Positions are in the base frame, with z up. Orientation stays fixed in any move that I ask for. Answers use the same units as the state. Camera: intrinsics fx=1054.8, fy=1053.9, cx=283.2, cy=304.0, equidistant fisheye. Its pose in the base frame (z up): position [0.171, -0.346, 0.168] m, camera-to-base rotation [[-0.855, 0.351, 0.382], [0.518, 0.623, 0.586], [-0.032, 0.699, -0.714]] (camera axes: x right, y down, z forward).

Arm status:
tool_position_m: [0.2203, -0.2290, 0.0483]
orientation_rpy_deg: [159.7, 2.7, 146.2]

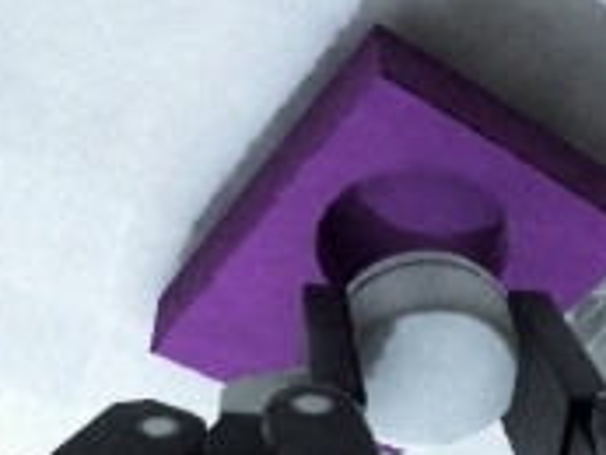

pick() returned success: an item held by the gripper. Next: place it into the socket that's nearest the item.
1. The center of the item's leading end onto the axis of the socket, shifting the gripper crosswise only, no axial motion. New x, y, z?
[0.2204, -0.2285, 0.0483]
